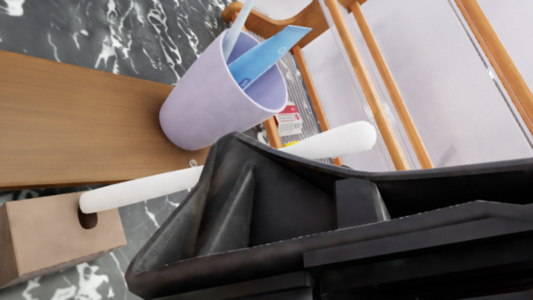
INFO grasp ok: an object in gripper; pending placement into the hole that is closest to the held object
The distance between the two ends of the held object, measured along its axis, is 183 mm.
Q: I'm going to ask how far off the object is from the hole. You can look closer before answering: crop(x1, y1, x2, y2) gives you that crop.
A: crop(30, 150, 130, 250)
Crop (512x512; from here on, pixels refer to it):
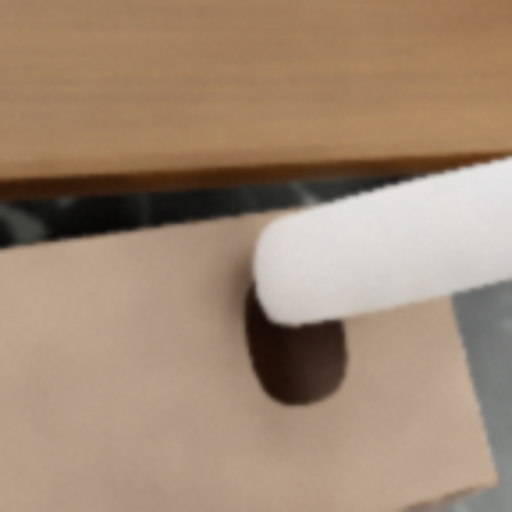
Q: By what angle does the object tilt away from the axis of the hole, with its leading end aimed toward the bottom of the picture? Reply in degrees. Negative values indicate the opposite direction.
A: -4
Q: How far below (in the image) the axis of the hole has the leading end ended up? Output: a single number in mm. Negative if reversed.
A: -5.1
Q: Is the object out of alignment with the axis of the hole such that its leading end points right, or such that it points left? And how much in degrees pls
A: Left, 14 deg
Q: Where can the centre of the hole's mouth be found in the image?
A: [296, 334]
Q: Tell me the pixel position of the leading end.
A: [264, 277]
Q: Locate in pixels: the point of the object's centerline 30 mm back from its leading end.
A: [423, 238]
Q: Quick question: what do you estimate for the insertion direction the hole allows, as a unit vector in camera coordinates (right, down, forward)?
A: [-0.73, 0.40, 0.56]
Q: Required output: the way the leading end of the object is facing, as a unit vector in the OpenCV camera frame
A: [-0.87, 0.22, 0.45]
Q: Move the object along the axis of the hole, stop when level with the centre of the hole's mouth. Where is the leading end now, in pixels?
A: [259, 281]
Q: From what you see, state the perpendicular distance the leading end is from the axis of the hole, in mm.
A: 8.0 mm
